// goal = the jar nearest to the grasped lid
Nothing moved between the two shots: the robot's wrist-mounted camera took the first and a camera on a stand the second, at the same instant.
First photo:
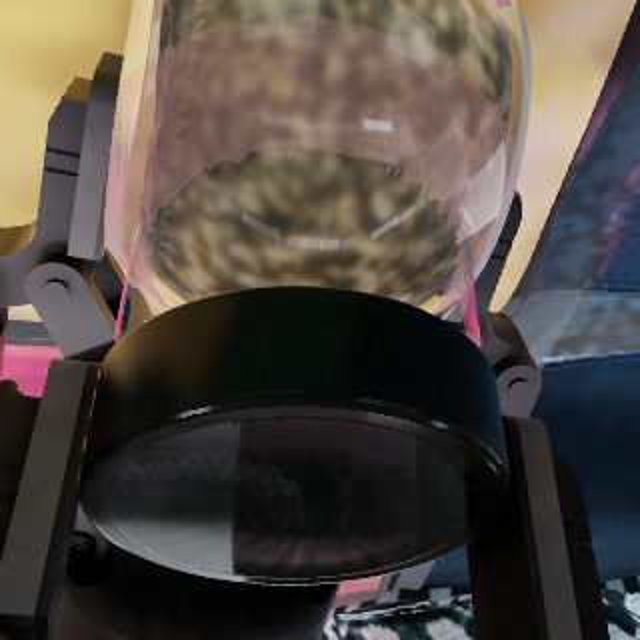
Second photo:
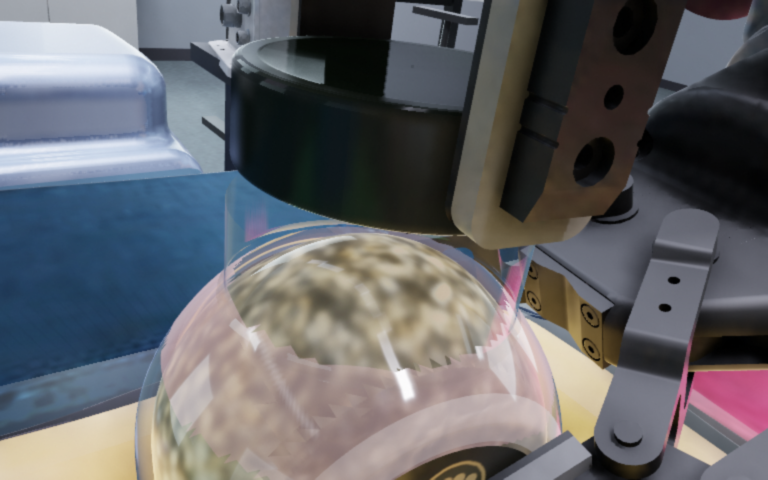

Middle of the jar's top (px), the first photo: x=303, y=306
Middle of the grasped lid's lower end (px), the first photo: x=300, y=406
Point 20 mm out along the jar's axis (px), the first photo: x=299, y=406
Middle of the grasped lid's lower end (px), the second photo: x=402, y=162
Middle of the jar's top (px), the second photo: x=378, y=249
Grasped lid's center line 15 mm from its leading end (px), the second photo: x=413, y=84
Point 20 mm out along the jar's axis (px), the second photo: x=392, y=155
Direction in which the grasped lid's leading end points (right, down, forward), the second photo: [-0.12, 0.89, 0.44]
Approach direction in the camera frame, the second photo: [-0.13, 0.89, 0.44]
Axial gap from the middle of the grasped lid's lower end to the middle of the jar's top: 18.2 mm
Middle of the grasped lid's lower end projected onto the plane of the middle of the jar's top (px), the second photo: x=390, y=245
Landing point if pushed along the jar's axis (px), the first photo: x=304, y=317
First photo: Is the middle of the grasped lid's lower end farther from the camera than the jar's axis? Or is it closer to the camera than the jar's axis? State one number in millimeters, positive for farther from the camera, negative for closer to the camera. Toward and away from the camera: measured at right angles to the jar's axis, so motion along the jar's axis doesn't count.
3.3
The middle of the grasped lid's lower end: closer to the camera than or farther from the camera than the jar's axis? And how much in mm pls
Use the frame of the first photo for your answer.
Farther, 3.3 mm
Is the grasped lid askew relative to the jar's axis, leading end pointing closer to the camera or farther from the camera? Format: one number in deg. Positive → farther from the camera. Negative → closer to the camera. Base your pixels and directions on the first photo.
0.6
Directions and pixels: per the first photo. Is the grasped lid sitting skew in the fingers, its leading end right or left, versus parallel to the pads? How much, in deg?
Left, 0.3°
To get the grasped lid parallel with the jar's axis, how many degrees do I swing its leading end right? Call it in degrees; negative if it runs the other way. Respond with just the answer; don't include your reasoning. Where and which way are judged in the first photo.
0.7
